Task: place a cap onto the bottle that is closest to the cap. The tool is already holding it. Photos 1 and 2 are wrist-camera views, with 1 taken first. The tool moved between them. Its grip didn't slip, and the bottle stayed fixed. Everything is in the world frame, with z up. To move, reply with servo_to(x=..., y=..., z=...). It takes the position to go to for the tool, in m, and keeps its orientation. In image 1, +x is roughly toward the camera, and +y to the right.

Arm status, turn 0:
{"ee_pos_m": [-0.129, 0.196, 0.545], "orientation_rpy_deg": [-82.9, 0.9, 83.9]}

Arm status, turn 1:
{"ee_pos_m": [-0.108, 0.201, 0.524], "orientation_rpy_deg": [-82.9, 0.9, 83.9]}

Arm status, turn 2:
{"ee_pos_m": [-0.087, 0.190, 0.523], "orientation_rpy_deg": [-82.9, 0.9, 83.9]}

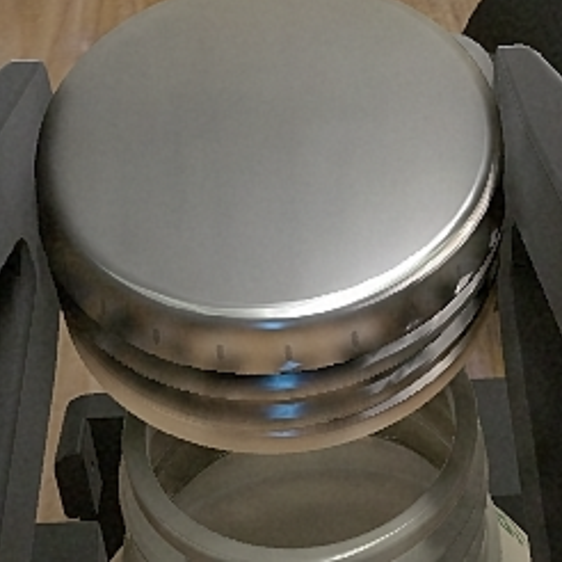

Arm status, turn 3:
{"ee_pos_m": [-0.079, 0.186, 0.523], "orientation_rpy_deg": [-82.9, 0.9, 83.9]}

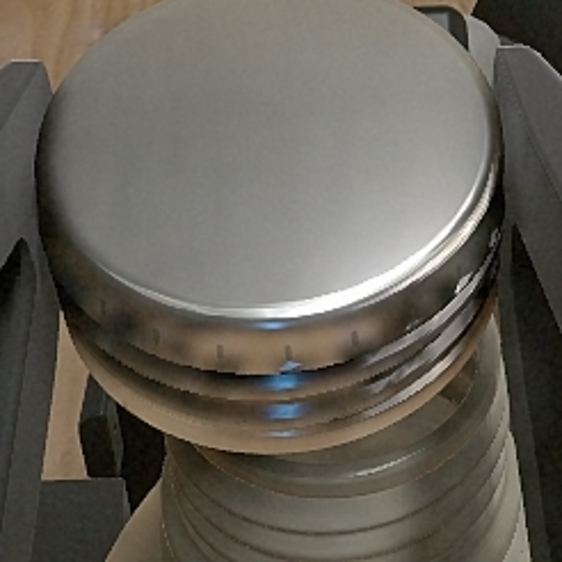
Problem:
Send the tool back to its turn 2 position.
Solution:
servo_to(x=-0.087, y=0.190, z=0.523)

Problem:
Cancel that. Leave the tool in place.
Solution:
servo_to(x=-0.079, y=0.186, z=0.523)
